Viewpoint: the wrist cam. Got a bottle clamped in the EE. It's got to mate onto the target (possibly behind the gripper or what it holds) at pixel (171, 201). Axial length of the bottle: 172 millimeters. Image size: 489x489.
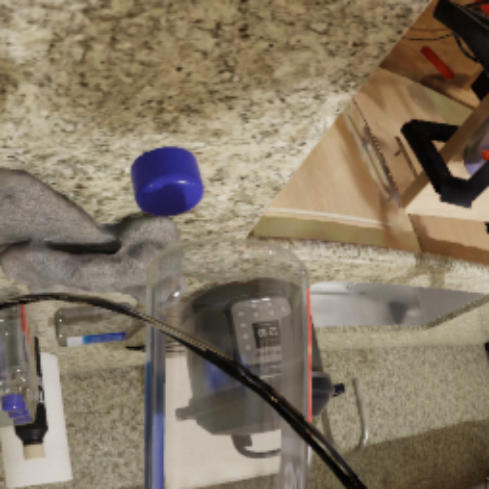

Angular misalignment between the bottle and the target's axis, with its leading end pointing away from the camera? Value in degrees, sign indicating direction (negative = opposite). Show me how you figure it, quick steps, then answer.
If it were straight, the bottle would be seen about 64° from end-on
It's seen about 69° from end-on
Its rear end leans 69 - 64 = 5° further from the camera, so its leading end points nearer to the camera
Final answer: -5
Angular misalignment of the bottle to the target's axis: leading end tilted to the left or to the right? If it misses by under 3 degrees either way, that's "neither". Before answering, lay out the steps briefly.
Leading end at [225, 260]
50 mm back along its center line: [226, 382]
If it were straight, that would be at [250, 379]
The difference has a component of 24.0 px to the left
At about 2.61 px/mm, that's 24.0 / 2.61 = 9.2 mm
Its rear end leans asin(9.2 / 50) = 11° that way, so its leading end points to the right
Final answer: right
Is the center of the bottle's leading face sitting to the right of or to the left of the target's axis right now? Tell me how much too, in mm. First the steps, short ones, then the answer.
Leading end at [225, 260], target at [171, 201]
Gap along the axis ≈ 34.0 mm
Pushed straight on, it lands at [209, 194]
Its miss has a component of 39.0 px to the right
Scale that way ≈ 2.3 px/mm
Offset = 39.0 / 2.3 = 17.0 mm
Final answer: 17.0 mm right
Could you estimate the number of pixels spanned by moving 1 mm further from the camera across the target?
1.3
